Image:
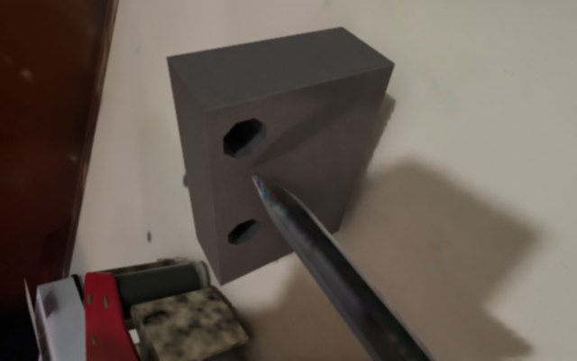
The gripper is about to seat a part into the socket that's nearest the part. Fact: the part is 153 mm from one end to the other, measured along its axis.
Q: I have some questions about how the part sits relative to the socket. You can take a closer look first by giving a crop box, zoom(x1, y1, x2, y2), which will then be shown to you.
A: zoom(170, 30, 390, 250)
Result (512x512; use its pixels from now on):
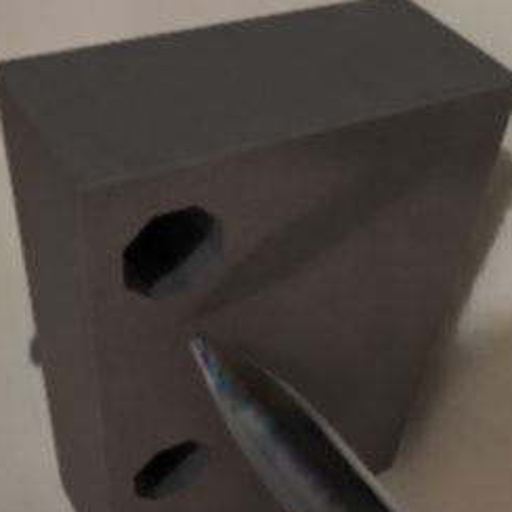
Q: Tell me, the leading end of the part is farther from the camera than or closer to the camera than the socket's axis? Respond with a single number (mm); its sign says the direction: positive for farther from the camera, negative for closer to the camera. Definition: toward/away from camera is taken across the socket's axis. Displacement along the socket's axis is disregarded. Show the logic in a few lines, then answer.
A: Leading end at [195, 335], socket at [174, 254]
Gap along the axis ≈ 2.9 mm
Pushed straight in, it lands at [183, 318]
Its miss has a component of 56.4 px farther from the camera
Scale that way ≈ 6.36 px/mm
Offset = 56.4 / 6.36 = 8.9 mm
Answer: 8.9
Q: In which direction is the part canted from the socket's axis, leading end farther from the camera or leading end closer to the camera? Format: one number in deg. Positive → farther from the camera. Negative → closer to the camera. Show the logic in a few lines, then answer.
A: Leading end at [195, 335]
20 mm back along its center line: [296, 452]
If it were straight, that would be at [292, 473]
The difference has a component of 12.5 px closer to the camera
At about 4.9 px/mm, that's 12.5 / 4.9 = 2.6 mm
Its tail end leans asin(2.6 / 20) = 7° that way, so its leading end points farther from the camera
Answer: 7
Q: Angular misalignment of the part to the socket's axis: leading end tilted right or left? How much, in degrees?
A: 4 degrees left
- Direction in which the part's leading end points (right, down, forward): [-0.53, -0.55, 0.65]
